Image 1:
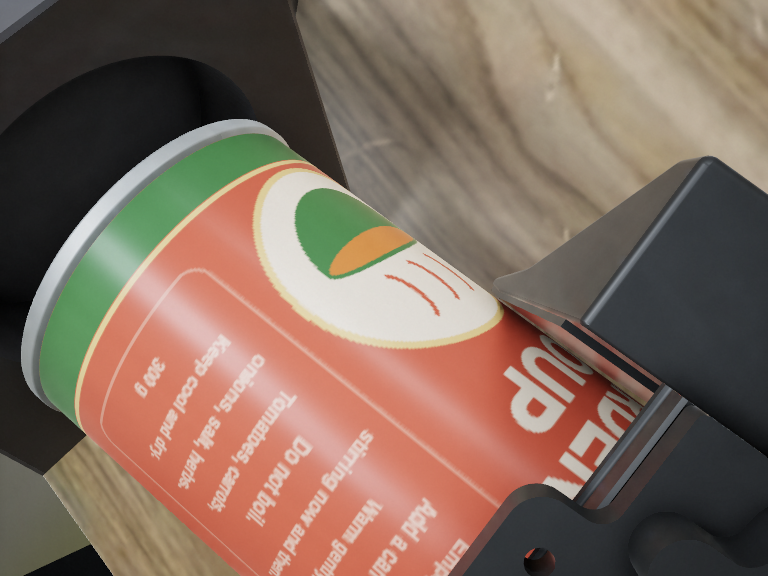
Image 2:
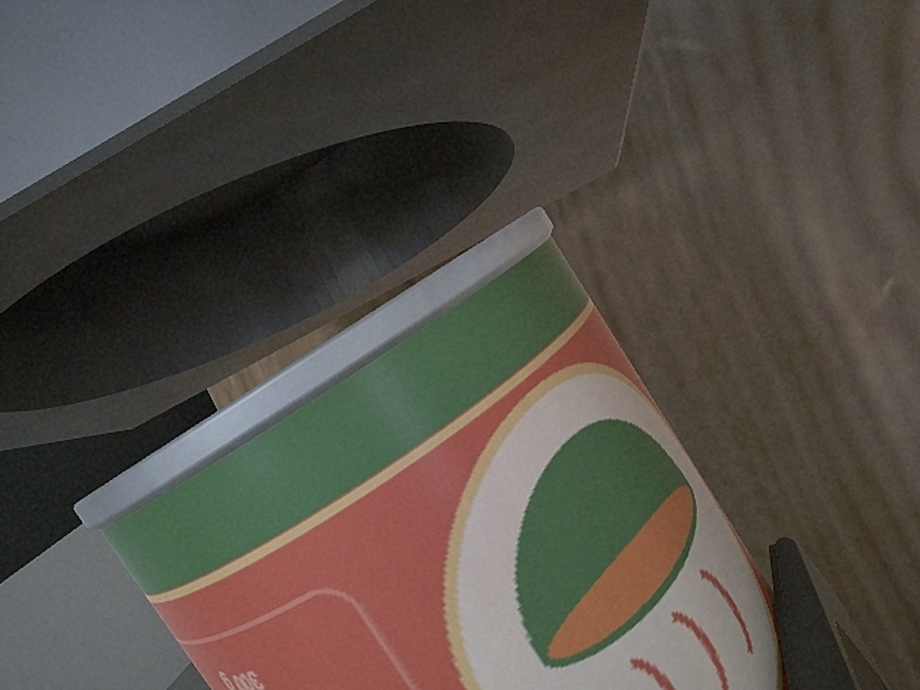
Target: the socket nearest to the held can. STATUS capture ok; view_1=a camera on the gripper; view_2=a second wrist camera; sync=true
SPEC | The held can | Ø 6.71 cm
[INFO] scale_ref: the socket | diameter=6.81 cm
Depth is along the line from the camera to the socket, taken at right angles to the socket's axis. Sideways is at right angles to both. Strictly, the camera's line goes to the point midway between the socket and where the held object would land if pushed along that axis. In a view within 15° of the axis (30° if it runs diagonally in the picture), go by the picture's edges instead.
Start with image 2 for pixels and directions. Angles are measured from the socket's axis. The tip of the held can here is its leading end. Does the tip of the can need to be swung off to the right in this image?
Yes.
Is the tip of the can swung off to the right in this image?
No.
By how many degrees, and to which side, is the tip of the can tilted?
7° to the left
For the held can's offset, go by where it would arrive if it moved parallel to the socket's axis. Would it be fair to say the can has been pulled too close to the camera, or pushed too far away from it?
pushed
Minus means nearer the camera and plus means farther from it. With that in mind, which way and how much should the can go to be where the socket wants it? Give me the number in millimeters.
-7.4 mm
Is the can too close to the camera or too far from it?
Too far
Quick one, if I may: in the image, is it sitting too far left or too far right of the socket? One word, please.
right
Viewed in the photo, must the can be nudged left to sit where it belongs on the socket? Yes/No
Yes
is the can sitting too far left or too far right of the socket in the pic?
too far right
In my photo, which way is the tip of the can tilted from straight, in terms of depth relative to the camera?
Toward the camera
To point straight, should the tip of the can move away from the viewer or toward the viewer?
away
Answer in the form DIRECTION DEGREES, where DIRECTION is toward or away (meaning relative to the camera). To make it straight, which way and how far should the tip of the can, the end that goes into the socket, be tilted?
away 8
